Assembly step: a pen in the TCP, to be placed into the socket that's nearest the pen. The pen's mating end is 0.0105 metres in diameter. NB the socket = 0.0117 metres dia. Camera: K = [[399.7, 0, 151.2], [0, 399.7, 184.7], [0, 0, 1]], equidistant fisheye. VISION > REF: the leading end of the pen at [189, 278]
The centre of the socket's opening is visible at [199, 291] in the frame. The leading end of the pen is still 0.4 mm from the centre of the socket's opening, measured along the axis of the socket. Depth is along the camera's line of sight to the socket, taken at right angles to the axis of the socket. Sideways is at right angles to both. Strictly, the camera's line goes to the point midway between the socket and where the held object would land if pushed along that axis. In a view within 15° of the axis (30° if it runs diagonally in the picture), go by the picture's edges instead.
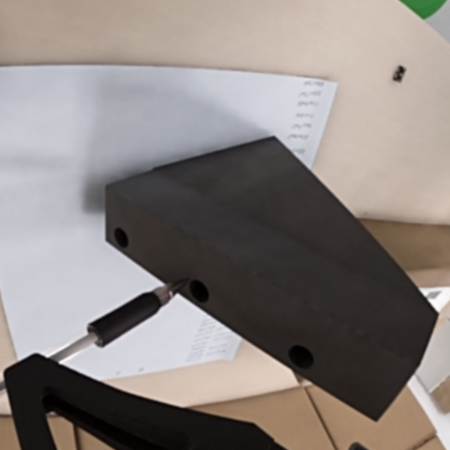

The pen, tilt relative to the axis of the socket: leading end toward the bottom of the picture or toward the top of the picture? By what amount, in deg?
1 deg up
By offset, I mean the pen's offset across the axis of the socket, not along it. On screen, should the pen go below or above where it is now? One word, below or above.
below
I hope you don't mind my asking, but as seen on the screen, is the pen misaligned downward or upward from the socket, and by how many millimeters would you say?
Upward, 7 mm
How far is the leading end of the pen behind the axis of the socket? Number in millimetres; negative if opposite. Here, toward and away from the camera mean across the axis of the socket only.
0
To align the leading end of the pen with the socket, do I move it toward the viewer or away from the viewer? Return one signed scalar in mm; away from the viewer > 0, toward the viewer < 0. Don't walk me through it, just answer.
0
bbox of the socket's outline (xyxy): [189, 279, 209, 303]
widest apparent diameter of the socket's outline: 26 px
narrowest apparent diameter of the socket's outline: 16 px
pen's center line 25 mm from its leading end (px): [149, 303]
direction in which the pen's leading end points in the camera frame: [0.72, -0.28, 0.64]
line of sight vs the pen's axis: 51 deg
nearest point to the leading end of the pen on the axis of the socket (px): [198, 291]
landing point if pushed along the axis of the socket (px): [189, 277]
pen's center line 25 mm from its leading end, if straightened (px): [148, 303]
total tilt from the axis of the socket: 1 deg
